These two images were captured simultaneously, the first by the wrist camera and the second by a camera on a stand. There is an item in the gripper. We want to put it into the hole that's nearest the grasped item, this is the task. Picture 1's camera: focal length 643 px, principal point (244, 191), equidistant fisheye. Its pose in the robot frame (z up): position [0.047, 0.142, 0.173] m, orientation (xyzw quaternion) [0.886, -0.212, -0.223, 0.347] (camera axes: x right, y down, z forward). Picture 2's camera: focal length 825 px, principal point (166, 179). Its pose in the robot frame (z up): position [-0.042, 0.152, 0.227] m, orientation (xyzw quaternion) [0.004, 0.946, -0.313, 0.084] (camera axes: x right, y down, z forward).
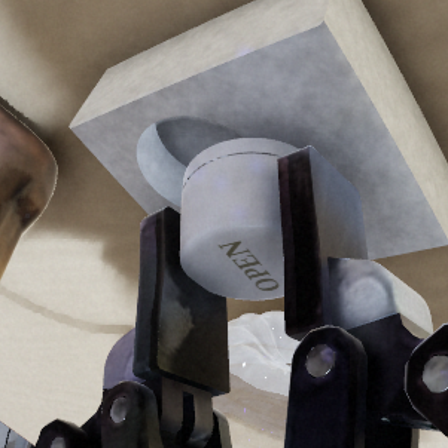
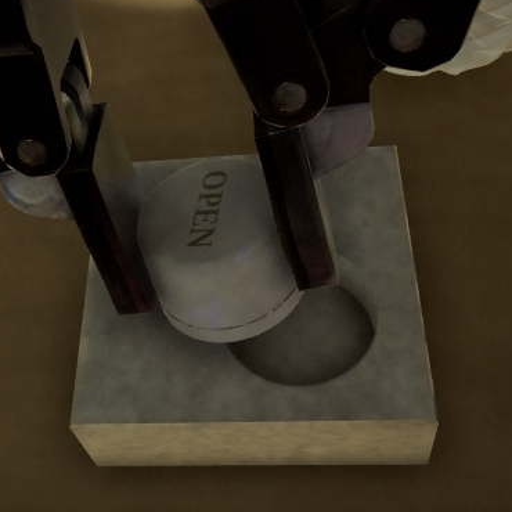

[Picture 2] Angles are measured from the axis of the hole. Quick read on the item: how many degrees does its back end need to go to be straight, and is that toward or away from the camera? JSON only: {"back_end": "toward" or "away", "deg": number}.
{"back_end": "toward", "deg": 12}

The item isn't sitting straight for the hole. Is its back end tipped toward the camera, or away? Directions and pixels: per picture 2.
Away

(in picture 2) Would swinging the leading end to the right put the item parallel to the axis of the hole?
no

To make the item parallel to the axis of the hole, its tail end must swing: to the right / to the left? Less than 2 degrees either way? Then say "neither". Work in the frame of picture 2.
right

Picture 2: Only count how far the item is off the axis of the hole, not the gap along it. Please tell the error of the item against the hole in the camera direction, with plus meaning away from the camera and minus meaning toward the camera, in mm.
+6.7 mm

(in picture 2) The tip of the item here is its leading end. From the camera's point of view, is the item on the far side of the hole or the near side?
The far side
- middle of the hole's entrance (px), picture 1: (200, 169)
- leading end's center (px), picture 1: (253, 185)
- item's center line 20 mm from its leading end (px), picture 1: (251, 262)
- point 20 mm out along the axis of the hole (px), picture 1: (172, 234)
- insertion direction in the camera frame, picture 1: [0.25, -0.71, 0.66]
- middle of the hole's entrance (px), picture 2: (297, 311)
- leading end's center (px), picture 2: (233, 280)
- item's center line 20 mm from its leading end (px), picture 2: (208, 212)
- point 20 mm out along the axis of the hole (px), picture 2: (293, 261)
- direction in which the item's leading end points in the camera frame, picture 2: [0.28, 0.72, 0.63]
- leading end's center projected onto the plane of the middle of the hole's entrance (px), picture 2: (235, 290)
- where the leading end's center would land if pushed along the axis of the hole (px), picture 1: (257, 172)

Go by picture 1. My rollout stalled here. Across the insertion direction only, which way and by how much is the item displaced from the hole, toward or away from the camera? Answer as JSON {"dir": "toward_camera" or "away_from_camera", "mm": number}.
{"dir": "toward_camera", "mm": 5.8}
